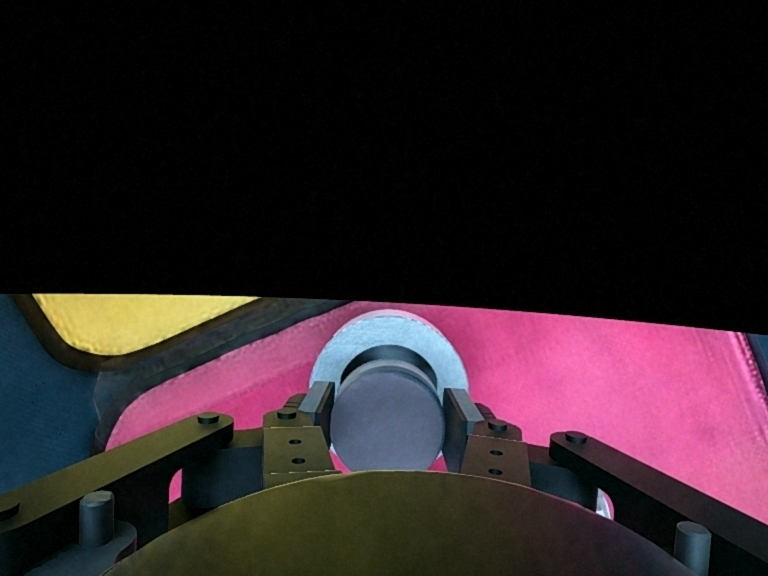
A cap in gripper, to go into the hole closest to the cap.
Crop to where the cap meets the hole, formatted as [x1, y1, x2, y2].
[270, 300, 510, 540]
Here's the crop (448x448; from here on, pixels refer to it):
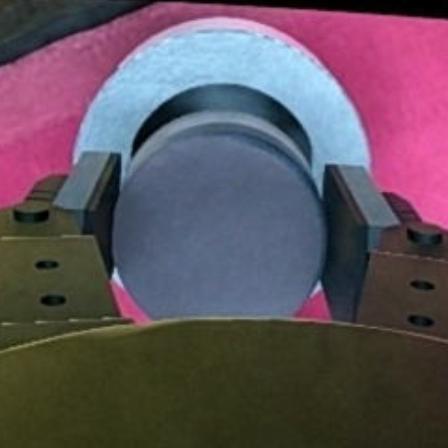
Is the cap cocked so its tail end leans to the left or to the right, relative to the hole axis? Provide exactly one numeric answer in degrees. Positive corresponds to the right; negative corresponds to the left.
0
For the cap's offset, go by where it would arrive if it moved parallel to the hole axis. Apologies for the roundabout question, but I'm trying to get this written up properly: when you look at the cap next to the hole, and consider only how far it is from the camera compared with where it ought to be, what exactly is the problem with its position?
It's too far from the camera
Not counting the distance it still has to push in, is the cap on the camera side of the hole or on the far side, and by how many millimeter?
On the far side, 2.6 mm.
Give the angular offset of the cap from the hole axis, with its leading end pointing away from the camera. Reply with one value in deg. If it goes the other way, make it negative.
0
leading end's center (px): (219, 207)
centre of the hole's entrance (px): (221, 179)
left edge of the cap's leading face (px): (119, 208)
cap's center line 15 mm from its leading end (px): (219, 231)
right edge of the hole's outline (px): (318, 178)
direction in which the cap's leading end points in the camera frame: [0.00, -0.05, 1.00]
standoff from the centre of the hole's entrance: 11.1 mm
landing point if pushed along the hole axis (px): (219, 191)
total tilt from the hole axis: 0°
